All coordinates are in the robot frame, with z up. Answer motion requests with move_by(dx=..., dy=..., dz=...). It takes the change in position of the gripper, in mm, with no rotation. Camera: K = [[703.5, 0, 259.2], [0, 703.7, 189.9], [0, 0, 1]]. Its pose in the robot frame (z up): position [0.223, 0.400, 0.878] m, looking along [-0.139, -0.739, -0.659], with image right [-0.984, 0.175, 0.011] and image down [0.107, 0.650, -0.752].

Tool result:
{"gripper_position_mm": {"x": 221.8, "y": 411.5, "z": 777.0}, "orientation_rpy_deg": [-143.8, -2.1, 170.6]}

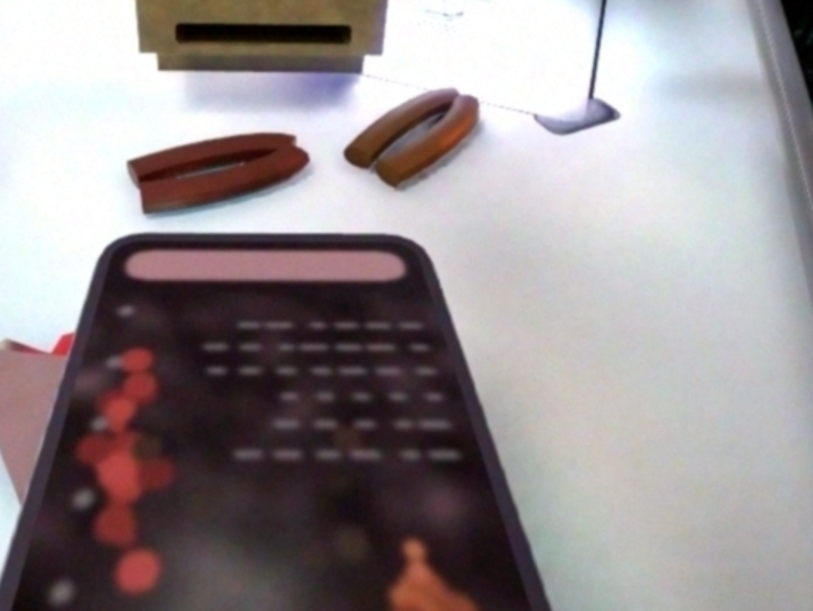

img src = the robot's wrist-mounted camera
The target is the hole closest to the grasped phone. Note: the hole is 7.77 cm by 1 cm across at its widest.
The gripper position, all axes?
{"x": 221.8, "y": 411.5, "z": 777.0}
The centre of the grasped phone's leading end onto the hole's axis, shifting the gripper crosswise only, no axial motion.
move_by(dx=-0.1, dy=0.1, dz=-0.4)
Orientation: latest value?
[-143.8, -2.1, 170.6]
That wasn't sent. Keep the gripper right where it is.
move_by(dx=0.0, dy=0.0, dz=0.0)
